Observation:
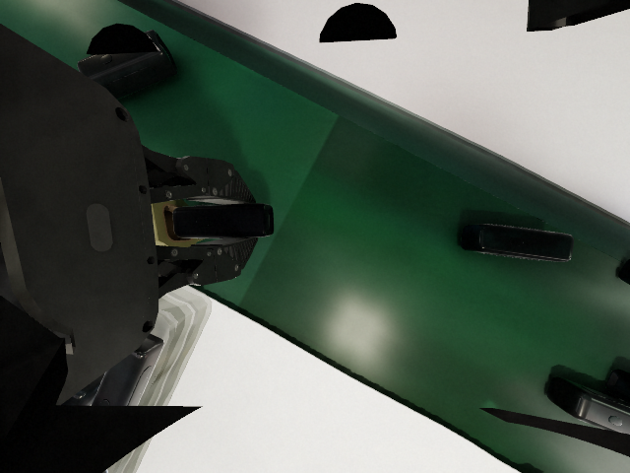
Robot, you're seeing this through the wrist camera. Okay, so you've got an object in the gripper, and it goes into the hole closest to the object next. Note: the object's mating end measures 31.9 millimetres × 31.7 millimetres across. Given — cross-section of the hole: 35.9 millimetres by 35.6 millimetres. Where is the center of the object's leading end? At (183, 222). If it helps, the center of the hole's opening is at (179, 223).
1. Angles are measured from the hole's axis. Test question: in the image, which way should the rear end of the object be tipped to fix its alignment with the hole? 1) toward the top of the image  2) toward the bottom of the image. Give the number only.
1
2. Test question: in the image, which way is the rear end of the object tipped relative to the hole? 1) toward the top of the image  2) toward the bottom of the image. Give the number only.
2
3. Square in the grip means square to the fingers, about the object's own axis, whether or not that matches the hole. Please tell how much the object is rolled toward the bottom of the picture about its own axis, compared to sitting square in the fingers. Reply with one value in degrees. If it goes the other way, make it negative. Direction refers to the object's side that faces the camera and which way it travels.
-1.0
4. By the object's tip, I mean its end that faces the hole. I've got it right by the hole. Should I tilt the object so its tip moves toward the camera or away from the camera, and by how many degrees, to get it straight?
Tip toward the camera, 10.3°
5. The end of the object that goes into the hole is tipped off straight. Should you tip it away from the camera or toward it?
toward
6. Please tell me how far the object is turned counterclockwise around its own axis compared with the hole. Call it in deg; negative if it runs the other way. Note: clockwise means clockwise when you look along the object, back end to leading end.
3.5
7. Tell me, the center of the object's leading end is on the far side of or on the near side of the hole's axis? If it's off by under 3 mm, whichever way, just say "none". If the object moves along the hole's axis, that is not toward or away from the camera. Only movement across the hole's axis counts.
none
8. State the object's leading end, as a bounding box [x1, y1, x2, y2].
[170, 208, 195, 236]
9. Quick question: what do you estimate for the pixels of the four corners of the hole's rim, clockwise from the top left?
(162, 204), (188, 209), (193, 239), (168, 240)
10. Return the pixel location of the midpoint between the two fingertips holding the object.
(244, 220)
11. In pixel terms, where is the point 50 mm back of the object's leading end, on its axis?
(226, 221)
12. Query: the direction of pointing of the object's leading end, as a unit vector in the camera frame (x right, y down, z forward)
[-0.98, 0.01, 0.18]
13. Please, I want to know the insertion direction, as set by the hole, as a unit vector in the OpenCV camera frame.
[-0.99, 0.17, 0.02]
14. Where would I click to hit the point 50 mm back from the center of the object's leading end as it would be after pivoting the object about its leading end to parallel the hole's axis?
(230, 214)
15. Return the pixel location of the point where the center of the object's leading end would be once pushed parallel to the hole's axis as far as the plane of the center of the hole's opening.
(179, 223)
